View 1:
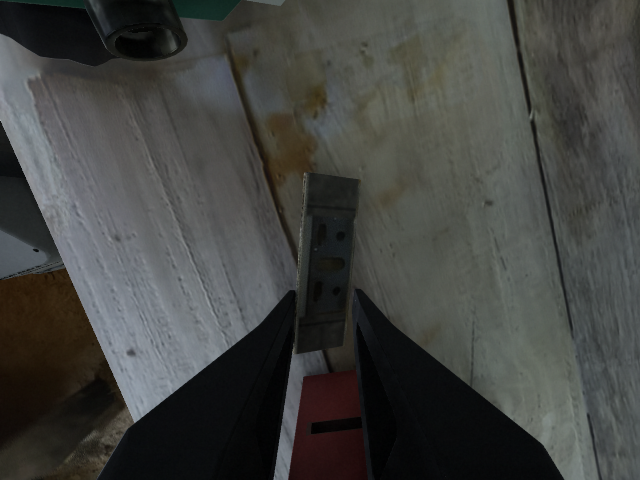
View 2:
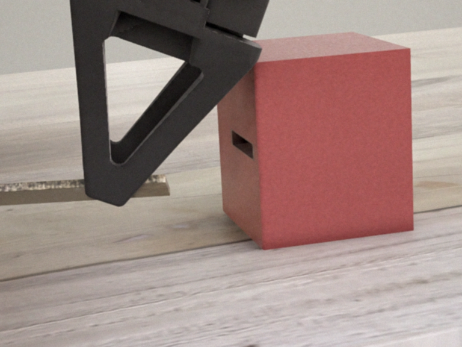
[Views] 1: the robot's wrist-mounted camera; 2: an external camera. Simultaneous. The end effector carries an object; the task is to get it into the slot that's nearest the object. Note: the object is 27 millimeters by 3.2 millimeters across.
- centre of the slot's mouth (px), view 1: (343, 424)
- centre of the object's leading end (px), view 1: (319, 348)
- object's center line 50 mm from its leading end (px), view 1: (327, 247)
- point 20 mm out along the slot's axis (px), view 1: (336, 384)
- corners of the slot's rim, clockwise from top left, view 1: (311, 422), (374, 415), (377, 426), (310, 434)
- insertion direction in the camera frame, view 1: [0.17, 0.98, 0.12]
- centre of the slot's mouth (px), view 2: (242, 144)
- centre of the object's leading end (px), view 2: (167, 185)
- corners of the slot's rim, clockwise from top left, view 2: (231, 130), (252, 144), (253, 159), (232, 144)
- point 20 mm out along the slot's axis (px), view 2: (191, 149)
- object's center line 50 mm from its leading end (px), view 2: (35, 193)
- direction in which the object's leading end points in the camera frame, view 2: [1.00, -0.06, 0.00]
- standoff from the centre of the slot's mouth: 31.3 mm
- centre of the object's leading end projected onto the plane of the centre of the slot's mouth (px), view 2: (247, 175)
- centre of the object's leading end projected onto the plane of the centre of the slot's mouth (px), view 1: (330, 406)
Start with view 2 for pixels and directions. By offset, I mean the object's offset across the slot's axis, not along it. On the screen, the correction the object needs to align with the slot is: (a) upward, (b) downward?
(a) upward
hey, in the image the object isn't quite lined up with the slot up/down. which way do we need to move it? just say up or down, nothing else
up
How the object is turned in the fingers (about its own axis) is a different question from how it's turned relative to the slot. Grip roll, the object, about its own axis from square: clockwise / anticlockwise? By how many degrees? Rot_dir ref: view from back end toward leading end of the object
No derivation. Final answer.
anticlockwise, 24°
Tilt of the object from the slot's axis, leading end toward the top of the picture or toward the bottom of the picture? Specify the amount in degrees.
down, 3°
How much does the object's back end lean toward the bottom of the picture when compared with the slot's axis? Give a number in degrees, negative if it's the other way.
-3
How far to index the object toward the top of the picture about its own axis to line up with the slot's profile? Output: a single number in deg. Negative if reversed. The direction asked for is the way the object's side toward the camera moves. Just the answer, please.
-25
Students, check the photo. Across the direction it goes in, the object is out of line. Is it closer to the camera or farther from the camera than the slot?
Closer
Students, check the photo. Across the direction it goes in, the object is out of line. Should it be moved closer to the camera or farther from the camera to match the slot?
Farther
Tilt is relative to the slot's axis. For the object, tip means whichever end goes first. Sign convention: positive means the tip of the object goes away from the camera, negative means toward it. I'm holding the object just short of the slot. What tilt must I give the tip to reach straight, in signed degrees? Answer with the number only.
14
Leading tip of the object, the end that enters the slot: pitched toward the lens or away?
Toward the lens
